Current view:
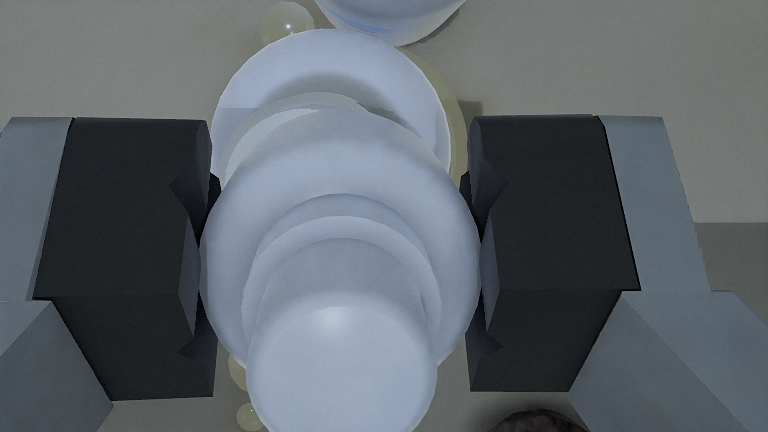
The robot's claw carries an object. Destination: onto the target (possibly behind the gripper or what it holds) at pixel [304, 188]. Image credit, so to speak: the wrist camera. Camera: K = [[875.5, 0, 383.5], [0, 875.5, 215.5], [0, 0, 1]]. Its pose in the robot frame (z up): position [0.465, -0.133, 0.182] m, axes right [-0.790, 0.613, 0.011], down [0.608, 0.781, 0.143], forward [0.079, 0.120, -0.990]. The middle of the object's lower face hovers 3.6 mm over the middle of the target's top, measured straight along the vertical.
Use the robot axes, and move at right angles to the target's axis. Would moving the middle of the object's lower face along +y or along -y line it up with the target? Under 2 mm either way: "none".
-y

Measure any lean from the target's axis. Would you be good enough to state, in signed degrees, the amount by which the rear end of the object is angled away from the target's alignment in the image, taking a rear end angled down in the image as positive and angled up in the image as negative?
+5°

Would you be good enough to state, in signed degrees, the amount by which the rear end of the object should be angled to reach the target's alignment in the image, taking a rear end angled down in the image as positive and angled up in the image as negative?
-5°

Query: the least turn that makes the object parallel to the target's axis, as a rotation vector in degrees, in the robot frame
[6, -2, 0]

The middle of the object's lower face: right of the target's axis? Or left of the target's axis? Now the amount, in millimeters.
4 mm right

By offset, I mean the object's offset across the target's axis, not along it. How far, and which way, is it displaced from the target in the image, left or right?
4 mm right

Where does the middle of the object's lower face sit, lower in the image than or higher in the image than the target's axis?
lower

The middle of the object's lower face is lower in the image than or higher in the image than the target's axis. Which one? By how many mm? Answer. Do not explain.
3 mm lower

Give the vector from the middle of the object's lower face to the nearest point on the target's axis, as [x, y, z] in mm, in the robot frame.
[0.9, -4.8, 0.0]

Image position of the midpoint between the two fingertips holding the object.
[340, 150]

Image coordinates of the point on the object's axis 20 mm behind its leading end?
[341, 298]

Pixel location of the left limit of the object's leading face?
[221, 228]

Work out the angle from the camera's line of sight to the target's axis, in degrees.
8

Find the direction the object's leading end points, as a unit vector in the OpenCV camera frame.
[-0.05, -0.23, 0.97]

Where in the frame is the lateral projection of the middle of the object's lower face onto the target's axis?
[300, 193]

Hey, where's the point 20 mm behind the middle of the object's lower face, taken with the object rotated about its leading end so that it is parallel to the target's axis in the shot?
[330, 272]

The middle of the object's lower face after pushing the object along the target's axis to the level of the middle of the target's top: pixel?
[342, 221]

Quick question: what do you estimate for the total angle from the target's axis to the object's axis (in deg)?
6
